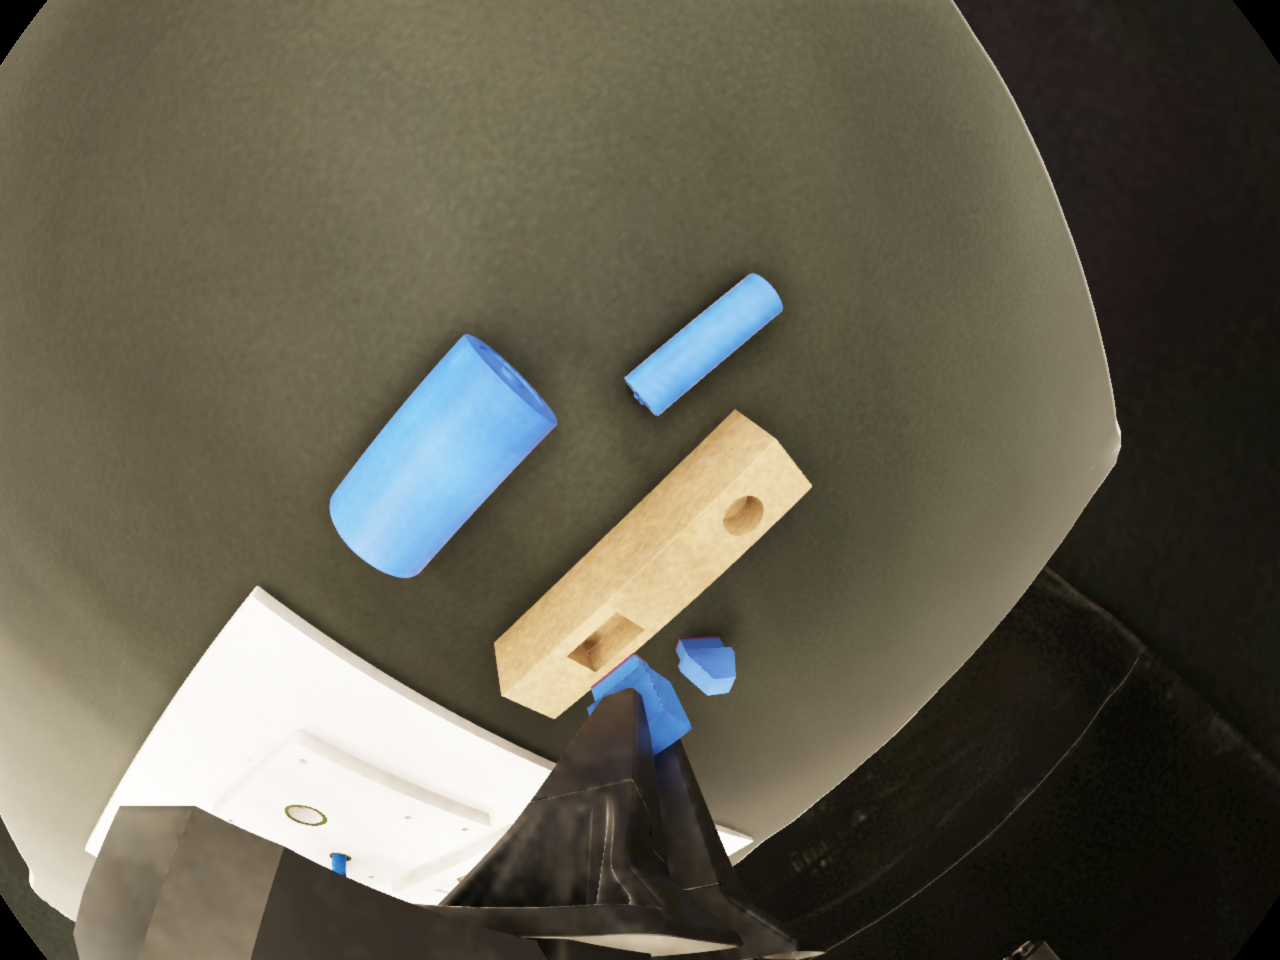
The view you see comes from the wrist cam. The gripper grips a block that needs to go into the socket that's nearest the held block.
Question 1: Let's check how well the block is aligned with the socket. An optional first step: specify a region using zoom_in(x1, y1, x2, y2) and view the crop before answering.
zoom_in(530, 570, 700, 740)
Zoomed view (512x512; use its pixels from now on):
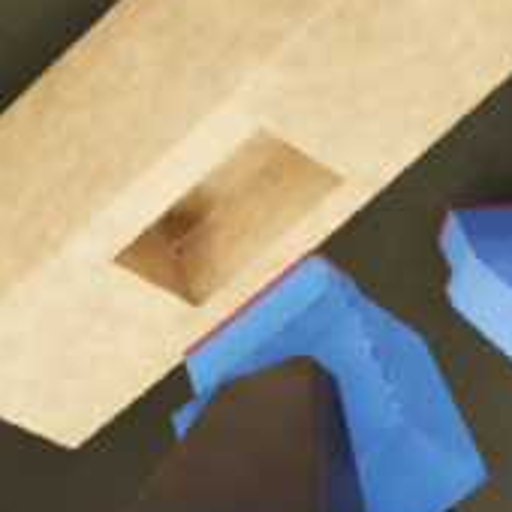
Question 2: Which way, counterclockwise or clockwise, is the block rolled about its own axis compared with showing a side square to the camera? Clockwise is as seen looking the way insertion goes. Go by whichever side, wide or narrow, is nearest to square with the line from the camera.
counterclockwise
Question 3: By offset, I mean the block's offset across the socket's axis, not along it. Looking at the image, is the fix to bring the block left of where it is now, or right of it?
The fix is to bring it left.
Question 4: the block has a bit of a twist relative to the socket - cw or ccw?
cw
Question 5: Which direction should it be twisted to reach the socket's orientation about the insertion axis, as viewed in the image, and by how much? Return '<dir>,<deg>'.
counterclockwise,3
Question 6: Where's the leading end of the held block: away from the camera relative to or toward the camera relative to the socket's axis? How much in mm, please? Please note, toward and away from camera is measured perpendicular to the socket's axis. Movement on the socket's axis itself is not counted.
toward, 2.0 mm
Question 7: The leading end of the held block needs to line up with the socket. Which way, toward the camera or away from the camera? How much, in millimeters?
away, 2.0 mm
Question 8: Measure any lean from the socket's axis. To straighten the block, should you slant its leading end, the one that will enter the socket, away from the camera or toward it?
toward
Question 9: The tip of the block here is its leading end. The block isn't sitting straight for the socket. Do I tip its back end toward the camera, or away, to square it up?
Away
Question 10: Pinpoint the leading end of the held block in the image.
[273, 319]
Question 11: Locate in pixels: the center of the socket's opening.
[228, 221]
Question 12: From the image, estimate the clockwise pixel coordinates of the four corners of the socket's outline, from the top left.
[108, 260], [260, 124], [346, 179], [198, 308]
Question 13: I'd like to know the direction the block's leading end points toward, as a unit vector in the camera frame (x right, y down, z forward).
[-0.28, -0.36, 0.89]
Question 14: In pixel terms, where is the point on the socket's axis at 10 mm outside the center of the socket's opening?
[253, 286]
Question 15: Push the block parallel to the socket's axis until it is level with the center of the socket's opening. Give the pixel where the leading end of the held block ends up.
[229, 206]
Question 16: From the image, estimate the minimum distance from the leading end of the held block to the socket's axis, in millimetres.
2.2 mm
